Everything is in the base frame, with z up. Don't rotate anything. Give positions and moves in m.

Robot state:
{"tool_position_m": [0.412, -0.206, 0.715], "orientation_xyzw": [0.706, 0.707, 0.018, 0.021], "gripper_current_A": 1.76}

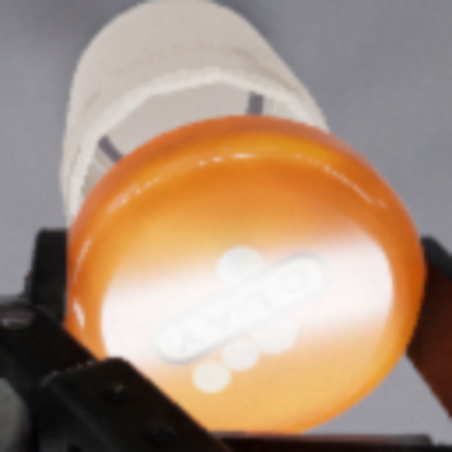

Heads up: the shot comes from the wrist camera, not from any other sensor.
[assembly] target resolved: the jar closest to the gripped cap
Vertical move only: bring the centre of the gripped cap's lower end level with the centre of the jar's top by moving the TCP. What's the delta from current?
[0.000, 0.000, -0.027]
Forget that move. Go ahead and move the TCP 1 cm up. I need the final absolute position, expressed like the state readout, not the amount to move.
[0.412, -0.206, 0.725]
